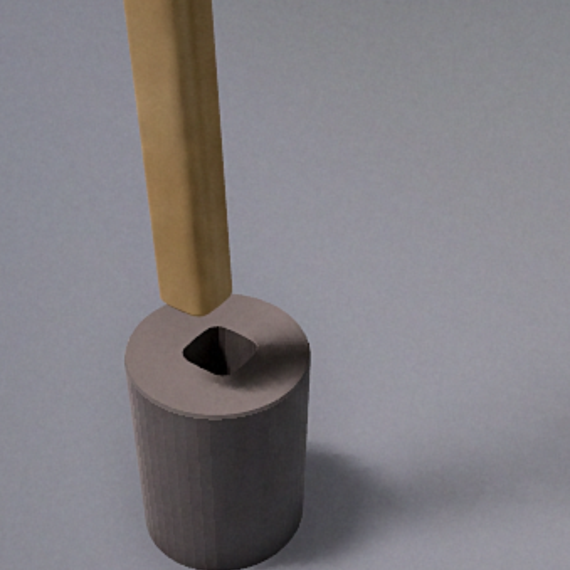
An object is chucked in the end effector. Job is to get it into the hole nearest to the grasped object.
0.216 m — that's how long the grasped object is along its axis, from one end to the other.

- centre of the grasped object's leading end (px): [197, 300]
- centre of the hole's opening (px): [220, 350]
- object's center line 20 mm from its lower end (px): [183, 154]
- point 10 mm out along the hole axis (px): [218, 294]
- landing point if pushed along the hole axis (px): [201, 369]
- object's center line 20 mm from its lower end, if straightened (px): [189, 163]
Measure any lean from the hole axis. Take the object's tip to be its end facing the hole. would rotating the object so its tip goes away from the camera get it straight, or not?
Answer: yes
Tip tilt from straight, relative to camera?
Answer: 5° toward the camera.
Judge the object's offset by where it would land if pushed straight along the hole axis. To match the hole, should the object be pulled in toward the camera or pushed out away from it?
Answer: Pushed out
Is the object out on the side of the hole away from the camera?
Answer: No
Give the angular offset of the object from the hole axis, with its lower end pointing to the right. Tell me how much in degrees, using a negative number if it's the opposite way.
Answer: +2
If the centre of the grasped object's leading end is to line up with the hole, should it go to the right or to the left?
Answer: right
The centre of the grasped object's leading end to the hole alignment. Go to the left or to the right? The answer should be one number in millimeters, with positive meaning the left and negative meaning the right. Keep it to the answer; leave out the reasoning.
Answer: -2.5
